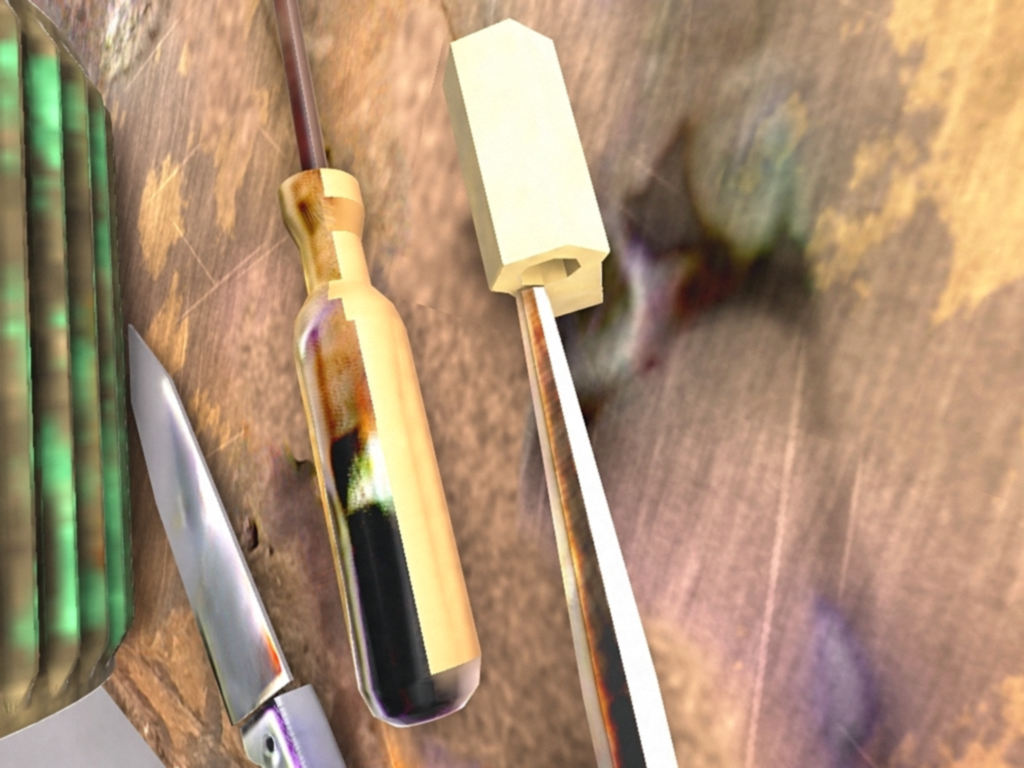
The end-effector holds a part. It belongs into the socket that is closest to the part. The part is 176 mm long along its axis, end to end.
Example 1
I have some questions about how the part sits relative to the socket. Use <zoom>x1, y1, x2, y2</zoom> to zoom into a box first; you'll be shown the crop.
<zoom>400, 210, 650, 460</zoom>
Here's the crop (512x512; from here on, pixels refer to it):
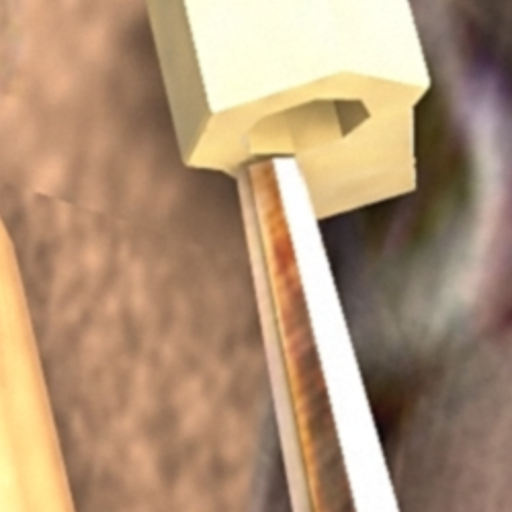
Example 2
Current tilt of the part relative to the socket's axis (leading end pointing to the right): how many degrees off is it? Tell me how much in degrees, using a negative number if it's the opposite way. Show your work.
Leading end at (268, 170)
20 mm back along its center line: (316, 382)
If it were straight, that would be at (319, 381)
The difference has a component of 4.1 px to the left
At about 11.39 px/mm, that's 4.1 / 11.39 = 0.4 mm
Its tail end leans asin(0.4 / 20) = 1° that way, so its leading end points to the right
So: 1
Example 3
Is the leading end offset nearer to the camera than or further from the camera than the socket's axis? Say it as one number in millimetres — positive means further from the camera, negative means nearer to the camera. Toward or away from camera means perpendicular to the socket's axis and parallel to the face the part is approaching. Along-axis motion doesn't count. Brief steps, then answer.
Leading end at (268, 170), socket at (304, 127)
Gap along the axis ≈ 1.0 mm
Pushed straight in, it lands at (265, 159)
Its miss has a component of 21.4 px further from the camera
Scale that way ≈ 3.86 px/mm
Offset = 21.4 / 3.86 = 5.5 mm
So: 5.5
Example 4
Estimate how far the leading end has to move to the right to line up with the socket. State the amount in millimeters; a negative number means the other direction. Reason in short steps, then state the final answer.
Leading end at (268, 170), socket at (304, 127)
Gap along the axis ≈ 1.0 mm
Pushed straight in, it lands at (265, 159)
Its miss has a component of 45.6 px to the left
Scale that way ≈ 11.29 px/mm
Offset = 45.6 / 11.29 = 4.0 mm
So: 4.0
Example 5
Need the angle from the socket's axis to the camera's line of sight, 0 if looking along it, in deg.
70
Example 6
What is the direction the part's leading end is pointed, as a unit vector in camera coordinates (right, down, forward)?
[-0.21, -0.96, 0.19]
